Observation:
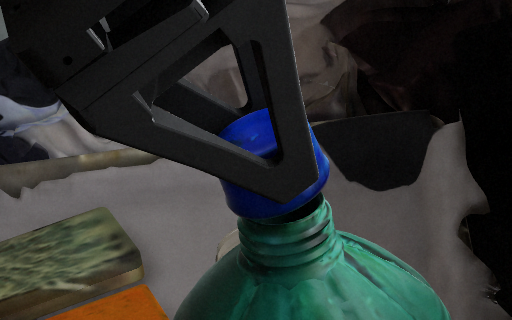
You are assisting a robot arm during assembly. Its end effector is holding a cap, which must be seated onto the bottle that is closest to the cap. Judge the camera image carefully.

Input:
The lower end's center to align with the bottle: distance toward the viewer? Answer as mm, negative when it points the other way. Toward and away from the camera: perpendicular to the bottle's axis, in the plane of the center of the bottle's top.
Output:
0.4
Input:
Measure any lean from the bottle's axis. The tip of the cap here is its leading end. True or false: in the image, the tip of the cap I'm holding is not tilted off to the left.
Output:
True
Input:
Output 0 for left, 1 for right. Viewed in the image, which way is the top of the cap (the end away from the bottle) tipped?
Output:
0
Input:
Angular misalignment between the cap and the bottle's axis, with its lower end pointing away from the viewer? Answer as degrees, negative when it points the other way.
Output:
1
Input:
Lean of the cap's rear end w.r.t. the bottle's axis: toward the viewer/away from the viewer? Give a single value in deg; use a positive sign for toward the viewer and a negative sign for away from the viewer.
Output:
1
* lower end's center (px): (279, 186)
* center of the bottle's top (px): (282, 202)
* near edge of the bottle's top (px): (285, 225)
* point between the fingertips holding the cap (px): (286, 166)
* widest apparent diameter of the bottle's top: 86 px
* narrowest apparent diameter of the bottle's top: 44 px
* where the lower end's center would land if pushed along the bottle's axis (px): (281, 202)
